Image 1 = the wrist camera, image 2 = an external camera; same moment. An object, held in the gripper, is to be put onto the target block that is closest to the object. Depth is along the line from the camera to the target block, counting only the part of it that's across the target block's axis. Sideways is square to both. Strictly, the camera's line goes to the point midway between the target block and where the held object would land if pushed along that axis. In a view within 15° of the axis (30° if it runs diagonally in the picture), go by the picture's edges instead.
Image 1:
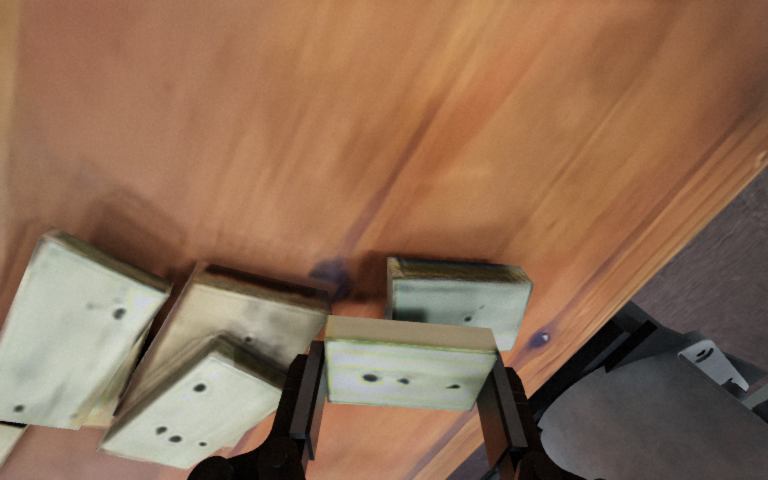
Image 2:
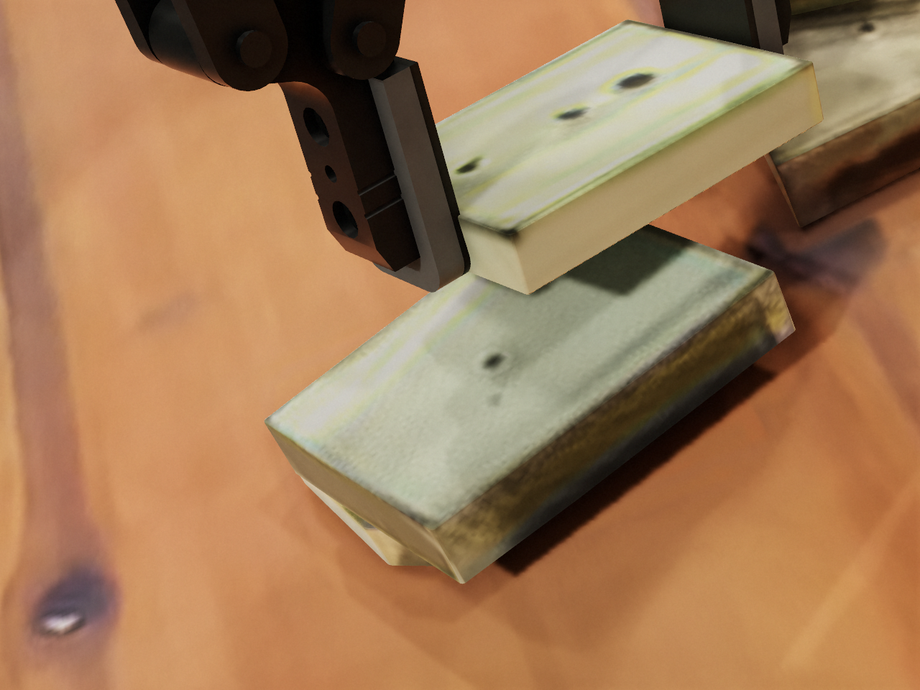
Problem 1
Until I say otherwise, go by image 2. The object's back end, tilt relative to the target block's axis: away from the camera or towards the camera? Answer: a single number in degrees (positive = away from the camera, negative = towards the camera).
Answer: 12.2

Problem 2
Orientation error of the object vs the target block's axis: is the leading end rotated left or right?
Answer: Left

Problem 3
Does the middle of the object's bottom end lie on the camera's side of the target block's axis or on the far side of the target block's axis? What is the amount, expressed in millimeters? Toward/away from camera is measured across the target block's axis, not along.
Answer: Far side, 19.4 mm

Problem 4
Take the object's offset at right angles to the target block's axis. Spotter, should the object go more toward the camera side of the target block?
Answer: Yes

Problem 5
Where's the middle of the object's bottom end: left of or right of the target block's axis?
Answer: Right
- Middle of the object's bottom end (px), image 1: (403,355)
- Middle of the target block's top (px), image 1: (460,319)
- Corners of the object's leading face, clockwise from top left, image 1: (325,314), (493,326), (466,388), (329,379)
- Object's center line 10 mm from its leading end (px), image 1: (403,377)
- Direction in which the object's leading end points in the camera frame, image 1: [0.03, -0.61, 0.80]
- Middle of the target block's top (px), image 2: (511,347)
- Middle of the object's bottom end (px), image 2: (591,174)
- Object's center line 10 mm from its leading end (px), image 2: (578,120)
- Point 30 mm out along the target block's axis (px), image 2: (448,217)
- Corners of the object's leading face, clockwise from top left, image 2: (360,228), (640,72), (828,118), (530,299)
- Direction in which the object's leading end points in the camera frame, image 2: [0.25, 0.84, 0.49]
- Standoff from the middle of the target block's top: 11.1 mm
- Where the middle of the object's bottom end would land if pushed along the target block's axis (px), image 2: (610,221)
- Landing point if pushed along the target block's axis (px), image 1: (397,335)

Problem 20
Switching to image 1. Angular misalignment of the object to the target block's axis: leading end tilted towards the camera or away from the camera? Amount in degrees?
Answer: Towards, 1.0°
